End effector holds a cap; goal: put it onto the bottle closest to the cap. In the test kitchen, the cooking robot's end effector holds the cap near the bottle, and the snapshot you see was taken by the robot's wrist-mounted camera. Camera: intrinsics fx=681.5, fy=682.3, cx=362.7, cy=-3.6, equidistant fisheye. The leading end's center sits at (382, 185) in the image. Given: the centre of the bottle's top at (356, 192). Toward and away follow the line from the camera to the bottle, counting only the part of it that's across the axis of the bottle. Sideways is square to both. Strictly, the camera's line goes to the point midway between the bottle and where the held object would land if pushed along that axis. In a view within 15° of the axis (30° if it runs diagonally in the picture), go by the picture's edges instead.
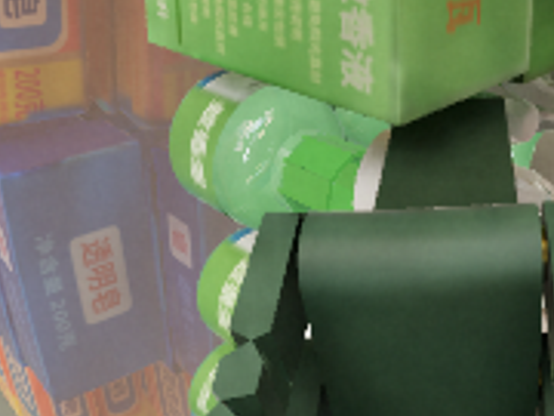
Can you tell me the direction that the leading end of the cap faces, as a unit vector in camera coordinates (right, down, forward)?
[-0.86, -0.05, 0.51]
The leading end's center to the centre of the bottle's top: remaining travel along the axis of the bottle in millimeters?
6.4 mm
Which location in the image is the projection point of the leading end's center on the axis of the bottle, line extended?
(376, 200)
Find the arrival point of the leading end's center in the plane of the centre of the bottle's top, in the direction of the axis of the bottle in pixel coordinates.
(362, 177)
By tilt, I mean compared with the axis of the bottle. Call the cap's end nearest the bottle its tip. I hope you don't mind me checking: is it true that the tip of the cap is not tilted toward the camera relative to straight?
No
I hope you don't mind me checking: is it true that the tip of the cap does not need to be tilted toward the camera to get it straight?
Yes
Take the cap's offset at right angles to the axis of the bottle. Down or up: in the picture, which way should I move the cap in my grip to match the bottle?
down
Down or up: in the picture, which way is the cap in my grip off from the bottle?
up
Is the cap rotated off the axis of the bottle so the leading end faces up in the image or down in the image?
down
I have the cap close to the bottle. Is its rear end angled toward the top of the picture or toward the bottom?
Top
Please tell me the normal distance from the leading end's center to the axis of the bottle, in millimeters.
3.9 mm
